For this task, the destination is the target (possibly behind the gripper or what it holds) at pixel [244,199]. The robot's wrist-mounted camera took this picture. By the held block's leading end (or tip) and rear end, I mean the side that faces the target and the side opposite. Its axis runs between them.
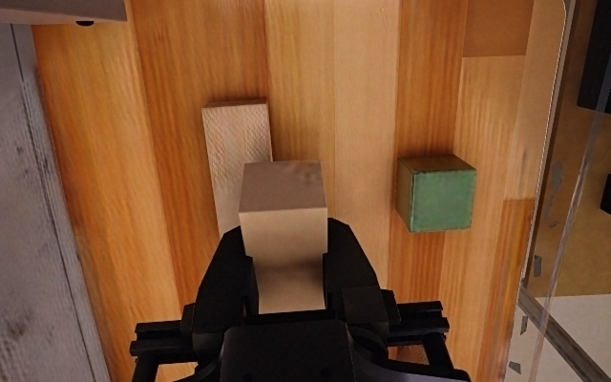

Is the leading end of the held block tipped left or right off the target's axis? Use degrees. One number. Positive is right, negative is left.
-4

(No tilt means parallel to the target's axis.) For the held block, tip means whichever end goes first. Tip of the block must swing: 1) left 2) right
2

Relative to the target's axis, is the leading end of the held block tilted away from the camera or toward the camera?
toward

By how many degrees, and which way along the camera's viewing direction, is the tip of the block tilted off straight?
17° toward the camera

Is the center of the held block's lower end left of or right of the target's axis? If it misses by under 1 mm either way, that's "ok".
right

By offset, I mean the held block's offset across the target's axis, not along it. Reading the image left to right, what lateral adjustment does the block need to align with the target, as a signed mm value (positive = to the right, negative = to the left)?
-20.5 mm

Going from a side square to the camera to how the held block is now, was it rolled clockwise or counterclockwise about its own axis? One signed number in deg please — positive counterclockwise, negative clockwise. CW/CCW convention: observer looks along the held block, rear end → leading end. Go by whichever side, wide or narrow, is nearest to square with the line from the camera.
+3

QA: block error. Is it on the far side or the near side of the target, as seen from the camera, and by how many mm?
Near side, 3.9 mm

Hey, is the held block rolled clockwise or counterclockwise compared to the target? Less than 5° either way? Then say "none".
none

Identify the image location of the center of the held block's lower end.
(287, 219)

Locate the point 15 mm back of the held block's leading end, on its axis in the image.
(287, 244)

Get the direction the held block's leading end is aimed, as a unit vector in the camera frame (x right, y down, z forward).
[-0.05, -0.62, 0.78]

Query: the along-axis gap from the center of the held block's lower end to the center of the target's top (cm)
2.46 cm

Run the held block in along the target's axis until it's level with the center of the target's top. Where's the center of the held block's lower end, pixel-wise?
(287, 198)

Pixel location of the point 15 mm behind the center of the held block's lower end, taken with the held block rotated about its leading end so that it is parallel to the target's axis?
(287, 235)

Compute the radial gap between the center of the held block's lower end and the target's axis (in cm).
2.08 cm
